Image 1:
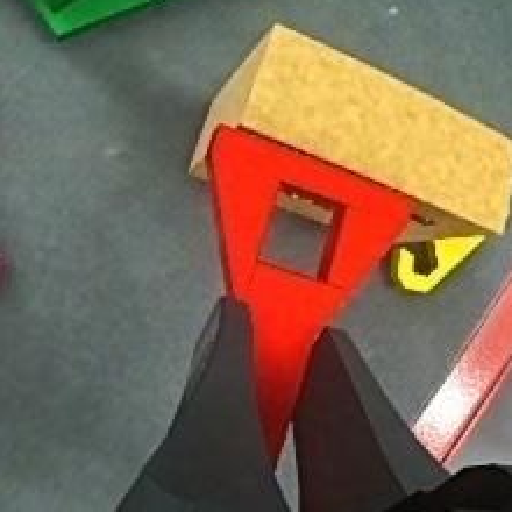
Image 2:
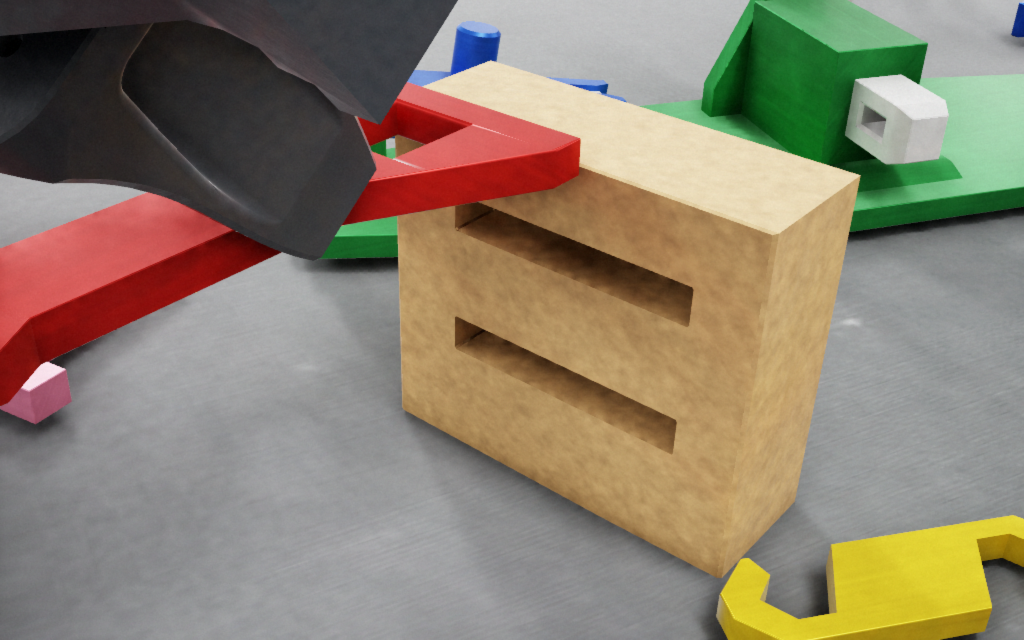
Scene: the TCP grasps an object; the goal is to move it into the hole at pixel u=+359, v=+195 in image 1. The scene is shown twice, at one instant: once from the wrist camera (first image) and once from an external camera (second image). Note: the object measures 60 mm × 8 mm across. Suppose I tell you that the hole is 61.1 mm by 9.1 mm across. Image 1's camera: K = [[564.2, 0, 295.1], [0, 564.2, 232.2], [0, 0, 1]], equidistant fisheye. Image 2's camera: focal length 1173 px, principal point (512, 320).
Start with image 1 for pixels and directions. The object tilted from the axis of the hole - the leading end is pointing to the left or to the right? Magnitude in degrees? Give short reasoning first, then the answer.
Leading end at (318, 164)
50 mm back along its center line: (267, 341)
If it were straight, that would be at (266, 340)
The difference has a component of 1.3 px to the right
At about 3.79 px/mm, that's 1.3 / 3.79 = 0.3 mm
Its rear end leans asin(0.3 / 50) = 0° that way
So: 0°
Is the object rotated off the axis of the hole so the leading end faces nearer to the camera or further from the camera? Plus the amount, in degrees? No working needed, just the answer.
0°
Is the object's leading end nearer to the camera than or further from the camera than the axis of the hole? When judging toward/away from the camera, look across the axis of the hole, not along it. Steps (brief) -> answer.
Image 1: leading end at (318, 164), hole at (359, 195)
Image 2: leading end at (463, 117), hole at (565, 256)
Let g be the gap along the axis, d the offset away from image 1's camera, and s the offset to the right in image 1
s ≈ -14.5 mm
In image 1 it looks -5.1 mm out along the axis: 0.97 g + 0.26 d + 0.01 s = -5.1
In image 2 it looks -35.2 mm across the axis (down is positive): 0.93 d + 0.37 s = -35.2
Solving: g = 3.5 mm, d = -32.1 mm
So: nearer
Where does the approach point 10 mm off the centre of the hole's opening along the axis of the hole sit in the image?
(351, 223)
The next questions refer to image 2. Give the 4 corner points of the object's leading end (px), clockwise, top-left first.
(358, 65), (582, 137), (579, 176), (360, 100)
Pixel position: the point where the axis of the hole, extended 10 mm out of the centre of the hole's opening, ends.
(535, 274)
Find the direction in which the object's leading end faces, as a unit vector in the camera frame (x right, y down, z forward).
[0.63, -0.39, 0.67]
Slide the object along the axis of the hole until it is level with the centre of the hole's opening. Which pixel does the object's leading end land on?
(473, 113)
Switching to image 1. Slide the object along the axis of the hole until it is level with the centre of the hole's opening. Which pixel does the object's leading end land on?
(321, 153)
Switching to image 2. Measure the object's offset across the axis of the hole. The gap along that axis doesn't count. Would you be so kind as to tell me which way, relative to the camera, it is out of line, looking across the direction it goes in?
Away from the camera
